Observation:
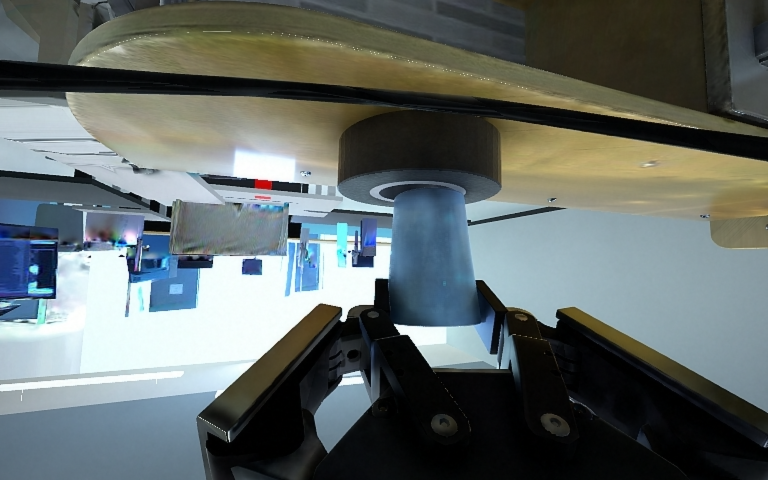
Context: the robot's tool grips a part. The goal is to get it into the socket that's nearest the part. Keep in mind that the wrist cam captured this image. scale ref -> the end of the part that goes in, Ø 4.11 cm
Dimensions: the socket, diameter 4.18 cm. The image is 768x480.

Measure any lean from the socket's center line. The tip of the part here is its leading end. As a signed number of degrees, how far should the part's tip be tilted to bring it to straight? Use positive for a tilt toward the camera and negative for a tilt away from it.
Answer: +4°
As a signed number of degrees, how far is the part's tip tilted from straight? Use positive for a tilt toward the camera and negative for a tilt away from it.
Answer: -4°
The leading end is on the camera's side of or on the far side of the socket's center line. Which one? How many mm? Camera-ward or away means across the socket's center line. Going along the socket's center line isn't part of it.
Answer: Can't tell exactly from this view: somewhere between 5.0 mm to the camera's side and 5.0 mm to the far side. I'd look again from closer, or from another side.
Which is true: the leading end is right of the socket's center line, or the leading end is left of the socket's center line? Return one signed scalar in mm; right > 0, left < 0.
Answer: 6.3
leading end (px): (428, 198)
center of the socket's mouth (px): (417, 193)
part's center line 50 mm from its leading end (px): (431, 290)
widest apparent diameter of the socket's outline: 77 px
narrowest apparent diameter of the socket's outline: 18 px
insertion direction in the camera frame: [0.02, -1.00, 0.08]
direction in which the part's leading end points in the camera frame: [0.00, -0.99, 0.15]
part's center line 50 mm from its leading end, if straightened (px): (427, 289)
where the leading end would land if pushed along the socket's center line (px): (428, 194)
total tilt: 5°
